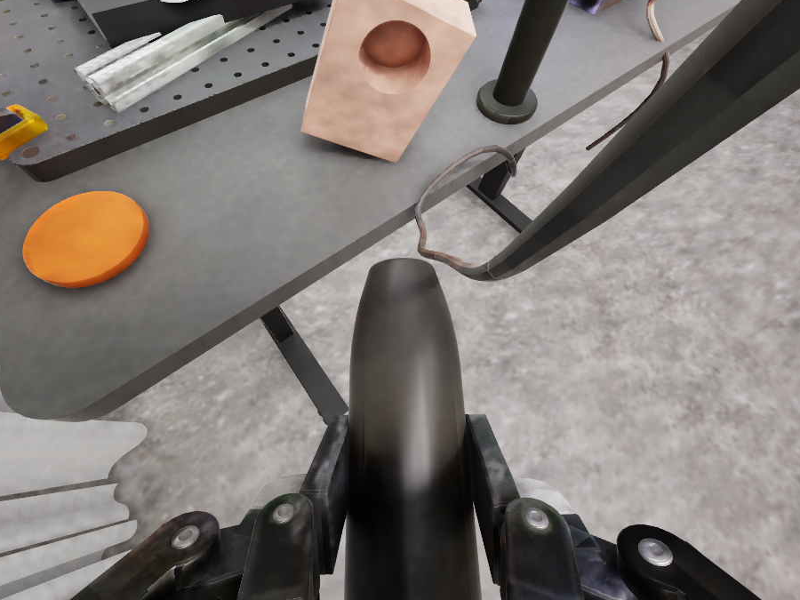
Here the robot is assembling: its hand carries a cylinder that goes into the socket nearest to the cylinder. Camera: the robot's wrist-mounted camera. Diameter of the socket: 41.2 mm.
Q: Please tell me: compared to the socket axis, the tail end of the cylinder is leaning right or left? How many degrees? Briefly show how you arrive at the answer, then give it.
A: Leading end at (401, 266)
50 mm back along its center line: (405, 405)
If it were straight, that would be at (405, 403)
The difference has a component of 0.1 px left
At about 3.04 px/mm, that's 0.1 / 3.04 = 0.0 mm
Its tail end leans asin(0.0 / 50) = 0° that way
So: 0 degrees
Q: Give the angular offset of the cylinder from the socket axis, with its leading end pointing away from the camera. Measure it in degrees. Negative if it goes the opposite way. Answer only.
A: -10
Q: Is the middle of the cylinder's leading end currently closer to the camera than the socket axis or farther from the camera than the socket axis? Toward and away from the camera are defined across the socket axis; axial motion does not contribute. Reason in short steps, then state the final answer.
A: Leading end at (401, 266), socket at (394, 60)
Gap along the axis ≈ 129.4 mm
Pushed straight in, it lands at (395, 73)
Its miss has a component of 13.4 px farther from the camera
Scale that way ≈ 1.72 px/mm
Offset = 13.4 / 1.72 = 7.8 mm
So: farther
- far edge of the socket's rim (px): (395, 94)
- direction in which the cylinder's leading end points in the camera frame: [0.00, -0.93, 0.36]
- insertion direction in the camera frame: [0.01, -0.86, 0.50]
